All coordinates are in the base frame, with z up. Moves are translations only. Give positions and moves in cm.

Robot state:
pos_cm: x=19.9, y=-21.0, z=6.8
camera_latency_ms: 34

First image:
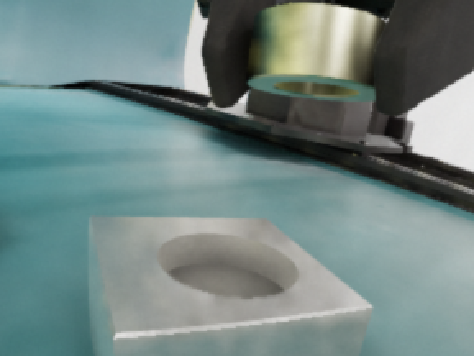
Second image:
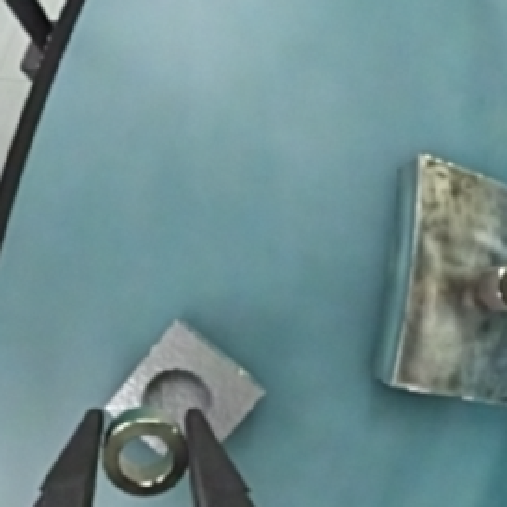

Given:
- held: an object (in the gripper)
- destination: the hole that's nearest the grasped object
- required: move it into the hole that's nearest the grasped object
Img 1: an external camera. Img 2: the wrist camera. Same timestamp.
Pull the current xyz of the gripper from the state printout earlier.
x=19.9, y=-21.0, z=6.8
